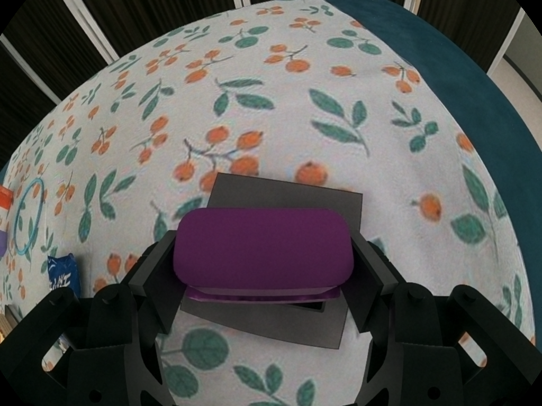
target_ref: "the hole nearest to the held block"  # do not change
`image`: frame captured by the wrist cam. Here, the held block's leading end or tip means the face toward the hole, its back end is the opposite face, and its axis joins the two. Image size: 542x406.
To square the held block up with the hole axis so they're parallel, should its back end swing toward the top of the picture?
No
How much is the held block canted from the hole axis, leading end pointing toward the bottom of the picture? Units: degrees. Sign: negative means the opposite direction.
9
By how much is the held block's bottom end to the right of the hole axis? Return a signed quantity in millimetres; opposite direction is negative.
-2.0
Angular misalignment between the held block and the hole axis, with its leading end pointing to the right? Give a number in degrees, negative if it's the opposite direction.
-9
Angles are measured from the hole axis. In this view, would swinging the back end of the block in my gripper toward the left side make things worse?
No
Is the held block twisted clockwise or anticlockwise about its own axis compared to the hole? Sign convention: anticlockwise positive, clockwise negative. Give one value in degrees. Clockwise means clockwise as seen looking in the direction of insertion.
13
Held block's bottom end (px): (262, 271)
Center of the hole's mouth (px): (269, 270)
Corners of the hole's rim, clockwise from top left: (221, 229), (335, 250), (323, 313), (206, 286)
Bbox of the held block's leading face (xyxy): [197, 240, 327, 300]
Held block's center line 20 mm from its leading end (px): (263, 262)
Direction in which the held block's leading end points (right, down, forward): [-0.04, 0.49, 0.87]
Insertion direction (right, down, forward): [0.12, 0.35, 0.93]
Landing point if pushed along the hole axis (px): (265, 272)
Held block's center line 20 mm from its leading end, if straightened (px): (255, 269)
